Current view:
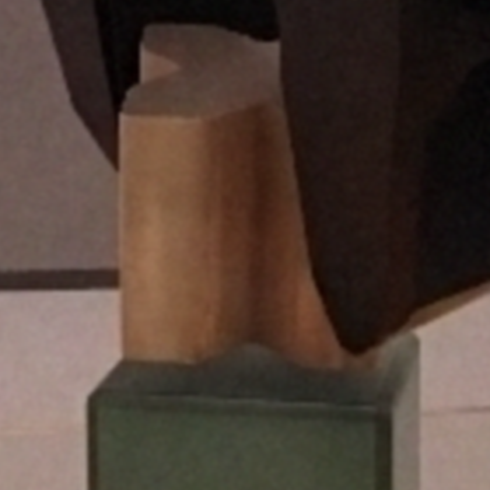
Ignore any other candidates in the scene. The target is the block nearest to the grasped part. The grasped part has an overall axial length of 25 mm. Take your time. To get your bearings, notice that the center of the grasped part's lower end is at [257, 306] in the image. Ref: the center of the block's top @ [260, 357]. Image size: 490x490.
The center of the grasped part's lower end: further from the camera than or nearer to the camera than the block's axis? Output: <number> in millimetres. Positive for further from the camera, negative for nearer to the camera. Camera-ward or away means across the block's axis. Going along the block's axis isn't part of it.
-0.1
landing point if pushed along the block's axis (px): [257, 357]
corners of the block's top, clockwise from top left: [150, 314], [421, 326], [392, 409], [82, 392]
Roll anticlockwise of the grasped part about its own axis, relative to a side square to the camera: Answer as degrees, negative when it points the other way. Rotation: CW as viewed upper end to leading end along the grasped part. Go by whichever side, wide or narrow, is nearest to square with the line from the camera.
-2.1
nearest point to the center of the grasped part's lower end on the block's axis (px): [260, 305]
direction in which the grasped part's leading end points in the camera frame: [0.02, 0.92, 0.39]
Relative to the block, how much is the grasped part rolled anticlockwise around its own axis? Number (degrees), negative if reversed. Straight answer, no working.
6.9
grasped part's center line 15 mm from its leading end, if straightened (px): [255, 156]
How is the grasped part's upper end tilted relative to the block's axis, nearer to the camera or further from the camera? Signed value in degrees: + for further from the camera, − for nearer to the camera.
-13.8
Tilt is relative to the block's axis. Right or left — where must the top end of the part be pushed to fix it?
It must be pushed to the left.
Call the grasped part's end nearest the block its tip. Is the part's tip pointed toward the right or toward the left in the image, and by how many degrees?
Toward the left, 1.7°
